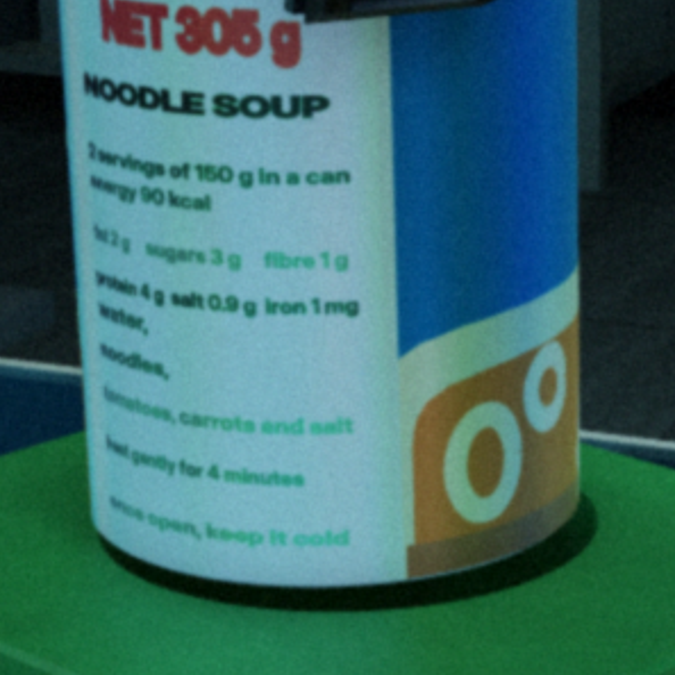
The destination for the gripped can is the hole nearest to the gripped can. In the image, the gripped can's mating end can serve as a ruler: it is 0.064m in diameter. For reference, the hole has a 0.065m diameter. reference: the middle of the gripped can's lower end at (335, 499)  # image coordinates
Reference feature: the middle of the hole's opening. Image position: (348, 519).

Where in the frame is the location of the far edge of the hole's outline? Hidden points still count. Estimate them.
(346, 440)
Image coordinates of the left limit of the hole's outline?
(98, 525)
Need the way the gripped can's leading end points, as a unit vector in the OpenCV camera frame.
[0.02, 0.94, 0.33]
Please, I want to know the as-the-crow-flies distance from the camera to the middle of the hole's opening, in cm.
39.3 cm
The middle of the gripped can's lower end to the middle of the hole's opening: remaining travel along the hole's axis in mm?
1.5 mm
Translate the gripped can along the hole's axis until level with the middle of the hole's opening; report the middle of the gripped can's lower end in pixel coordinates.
(336, 509)
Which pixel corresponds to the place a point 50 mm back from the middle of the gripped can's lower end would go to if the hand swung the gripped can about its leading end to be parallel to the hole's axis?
(326, 125)
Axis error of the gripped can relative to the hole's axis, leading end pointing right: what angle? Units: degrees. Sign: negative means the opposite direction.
1
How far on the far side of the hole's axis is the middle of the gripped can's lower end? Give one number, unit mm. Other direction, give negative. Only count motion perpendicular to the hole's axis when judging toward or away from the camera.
3.9
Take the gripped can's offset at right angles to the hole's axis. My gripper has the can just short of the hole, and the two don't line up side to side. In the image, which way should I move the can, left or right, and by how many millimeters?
Right, 1.6 mm
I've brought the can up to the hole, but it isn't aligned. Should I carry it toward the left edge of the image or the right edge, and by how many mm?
The right edge, 1.6 mm
